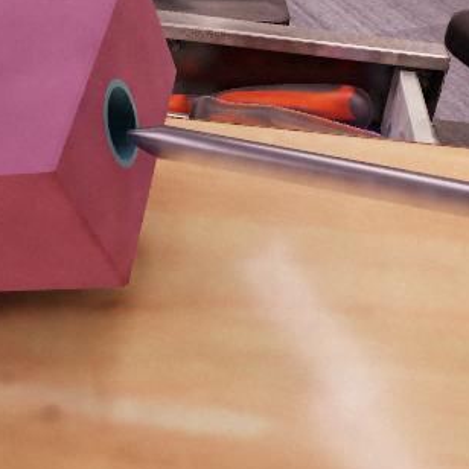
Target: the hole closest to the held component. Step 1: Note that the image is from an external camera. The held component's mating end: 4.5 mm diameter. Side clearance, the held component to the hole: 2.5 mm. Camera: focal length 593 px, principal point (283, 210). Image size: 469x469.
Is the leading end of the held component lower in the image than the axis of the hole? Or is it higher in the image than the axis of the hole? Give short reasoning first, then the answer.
Leading end at (128, 135), hole at (122, 123)
Gap along the axis ≈ 1.6 mm
Pushed straight in, it lands at (116, 136)
Its miss has a component of 12.0 px down in the image
Scale that way ≈ 7.81 px/mm
Offset = 12.0 / 7.81 = 1.5 mm
Final answer: lower
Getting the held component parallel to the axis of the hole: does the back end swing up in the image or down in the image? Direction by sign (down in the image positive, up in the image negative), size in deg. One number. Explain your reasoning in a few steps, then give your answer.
Leading end at (128, 135)
30 mm back along its center line: (360, 182)
If it were straight, that would be at (365, 119)
The difference has a component of 62.3 px down in the image
At about 8.21 px/mm, that's 62.3 / 8.21 = 7.6 mm
Its back end leans asin(7.6 / 30) = 15° that way, so its leading end points up in the image
Final answer: -15
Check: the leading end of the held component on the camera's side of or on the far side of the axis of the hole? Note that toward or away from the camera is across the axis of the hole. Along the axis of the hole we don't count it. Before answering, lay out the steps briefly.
Leading end at (128, 135), hole at (122, 123)
Gap along the axis ≈ 1.6 mm
Pushed straight in, it lands at (116, 136)
Its miss has a component of 7.7 px towards the camera
Scale that way ≈ 2.98 px/mm
Offset = 7.7 / 2.98 = 2.6 mm
Final answer: camera's side
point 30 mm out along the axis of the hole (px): (351, 107)
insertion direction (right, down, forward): [-0.99, 0.05, 0.12]
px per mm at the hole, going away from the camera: 2.9
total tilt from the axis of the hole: 15°
